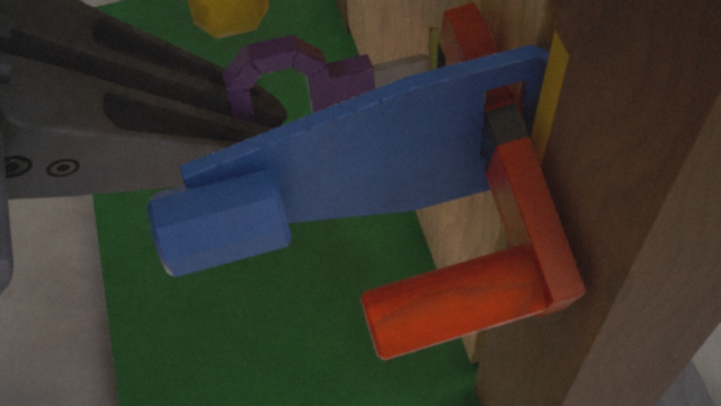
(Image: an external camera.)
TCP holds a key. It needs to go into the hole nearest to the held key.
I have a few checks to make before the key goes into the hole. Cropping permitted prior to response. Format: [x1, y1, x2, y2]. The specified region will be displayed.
[320, 0, 480, 160]
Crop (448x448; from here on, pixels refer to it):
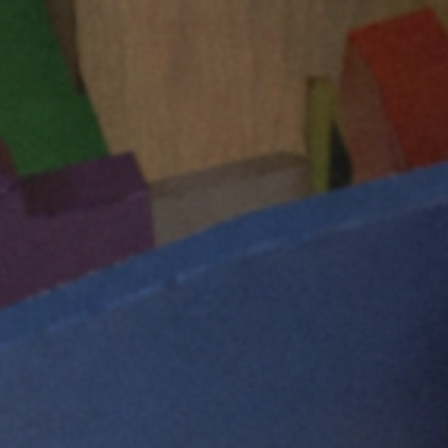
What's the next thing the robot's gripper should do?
Twist the key 11° clockwise, as seen from its back end. Then guide it straight in.
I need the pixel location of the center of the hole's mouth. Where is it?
(338, 182)
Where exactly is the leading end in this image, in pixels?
(313, 192)
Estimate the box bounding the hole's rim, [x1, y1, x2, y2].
[329, 122, 350, 240]
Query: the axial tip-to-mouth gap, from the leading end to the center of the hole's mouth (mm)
2
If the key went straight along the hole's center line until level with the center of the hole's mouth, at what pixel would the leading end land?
(340, 186)
